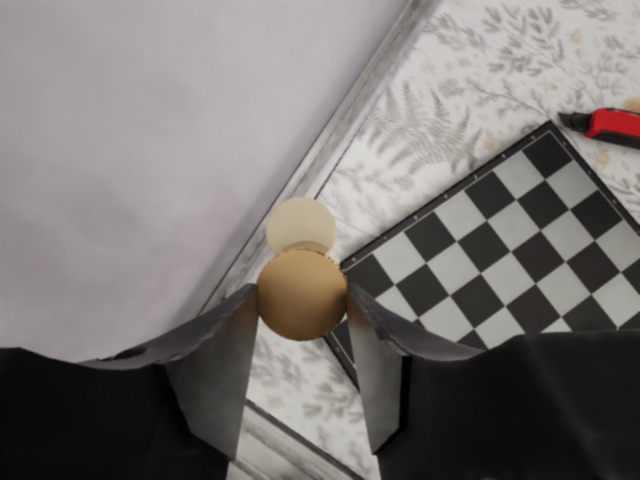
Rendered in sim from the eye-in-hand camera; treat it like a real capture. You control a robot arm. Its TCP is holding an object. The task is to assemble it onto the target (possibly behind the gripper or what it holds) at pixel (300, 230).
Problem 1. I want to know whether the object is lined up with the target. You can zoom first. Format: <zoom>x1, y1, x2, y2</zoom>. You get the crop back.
<zoom>190, 150, 450, 410</zoom>
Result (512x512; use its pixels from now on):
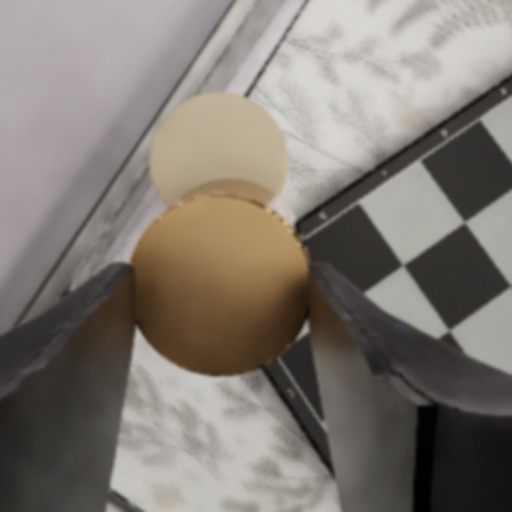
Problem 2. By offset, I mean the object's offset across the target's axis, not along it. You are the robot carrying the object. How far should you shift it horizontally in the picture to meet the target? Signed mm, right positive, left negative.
-4.1 mm
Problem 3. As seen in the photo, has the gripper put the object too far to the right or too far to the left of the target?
It has put it too far to the right.
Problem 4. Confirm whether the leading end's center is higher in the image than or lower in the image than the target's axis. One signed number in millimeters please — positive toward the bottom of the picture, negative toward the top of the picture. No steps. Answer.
28.9
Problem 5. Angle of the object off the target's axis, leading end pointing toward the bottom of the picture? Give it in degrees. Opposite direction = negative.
-14
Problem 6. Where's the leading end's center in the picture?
(229, 252)
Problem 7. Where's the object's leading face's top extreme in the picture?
(229, 178)
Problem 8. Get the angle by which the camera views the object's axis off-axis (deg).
13
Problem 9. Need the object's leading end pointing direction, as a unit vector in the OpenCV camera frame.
[0.02, -0.09, 1.00]
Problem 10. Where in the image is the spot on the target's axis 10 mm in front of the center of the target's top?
(216, 152)
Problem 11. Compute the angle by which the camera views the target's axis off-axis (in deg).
11
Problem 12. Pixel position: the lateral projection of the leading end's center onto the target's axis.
(216, 153)
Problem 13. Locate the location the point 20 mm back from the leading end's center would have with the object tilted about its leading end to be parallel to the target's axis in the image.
(226, 250)
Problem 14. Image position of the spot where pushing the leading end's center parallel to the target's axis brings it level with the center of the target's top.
(231, 253)
